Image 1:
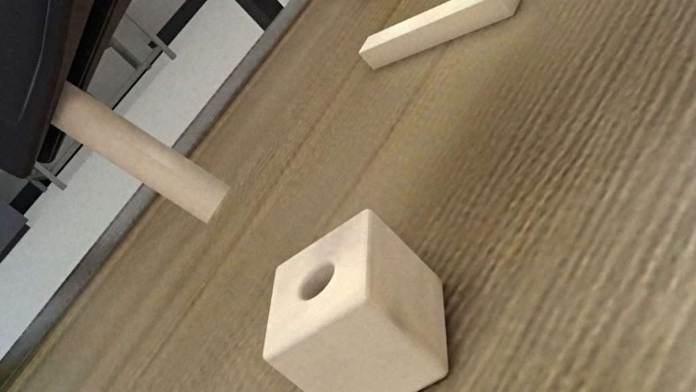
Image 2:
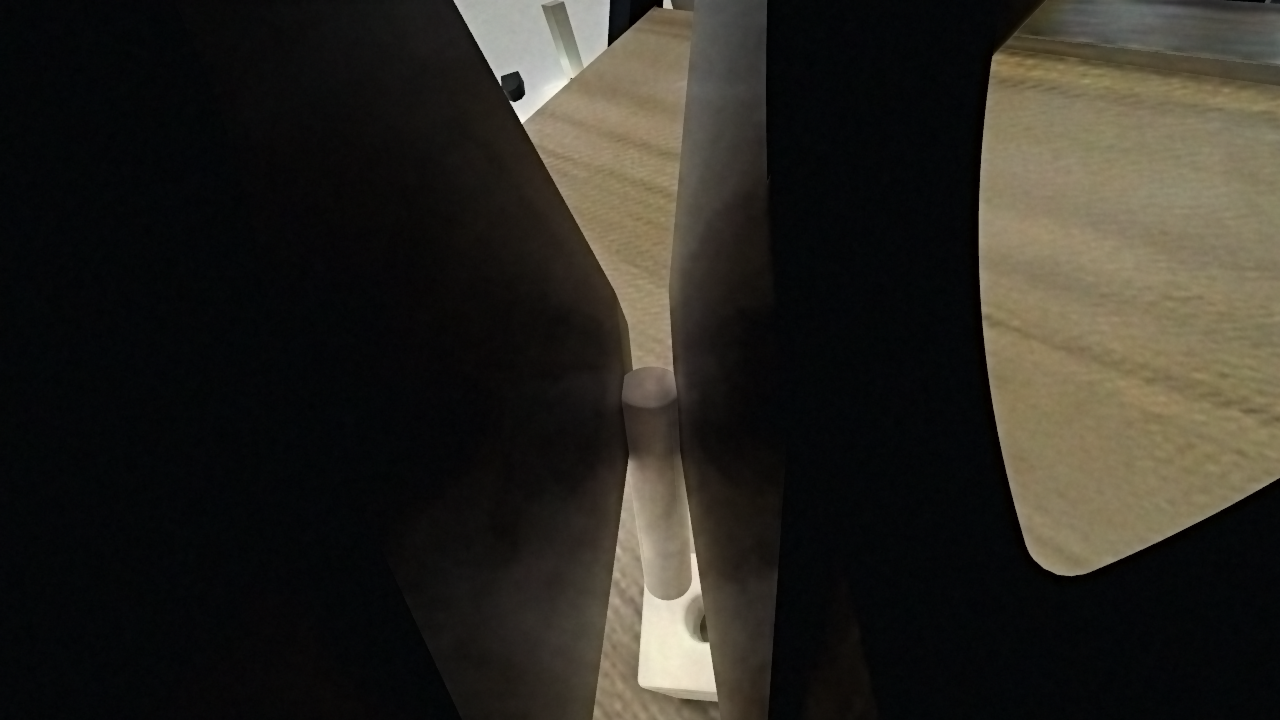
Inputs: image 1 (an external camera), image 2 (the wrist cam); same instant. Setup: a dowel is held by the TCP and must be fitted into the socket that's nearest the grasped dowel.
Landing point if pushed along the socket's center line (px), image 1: (308, 284)
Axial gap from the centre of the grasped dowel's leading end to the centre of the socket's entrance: 27 mm
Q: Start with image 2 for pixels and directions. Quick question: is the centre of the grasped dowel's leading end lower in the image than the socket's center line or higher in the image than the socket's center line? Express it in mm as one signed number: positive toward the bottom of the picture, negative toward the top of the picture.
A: -2
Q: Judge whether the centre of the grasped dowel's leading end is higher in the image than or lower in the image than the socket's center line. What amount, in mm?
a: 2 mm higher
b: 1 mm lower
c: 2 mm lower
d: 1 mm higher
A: a
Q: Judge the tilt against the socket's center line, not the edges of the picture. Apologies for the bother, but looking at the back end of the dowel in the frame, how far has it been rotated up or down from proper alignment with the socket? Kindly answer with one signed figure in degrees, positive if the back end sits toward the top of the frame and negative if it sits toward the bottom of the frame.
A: +18°
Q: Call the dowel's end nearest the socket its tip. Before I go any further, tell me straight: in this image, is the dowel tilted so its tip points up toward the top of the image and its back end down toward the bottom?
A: No
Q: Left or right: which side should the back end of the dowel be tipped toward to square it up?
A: Left
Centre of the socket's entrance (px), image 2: (705, 617)
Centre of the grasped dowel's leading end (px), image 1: (220, 206)
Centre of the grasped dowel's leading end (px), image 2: (668, 579)
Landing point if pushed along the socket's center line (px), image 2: (704, 608)
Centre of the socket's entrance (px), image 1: (315, 279)
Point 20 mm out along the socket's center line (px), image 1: (251, 222)
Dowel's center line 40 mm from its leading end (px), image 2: (653, 426)
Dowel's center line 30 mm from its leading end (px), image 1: (93, 124)
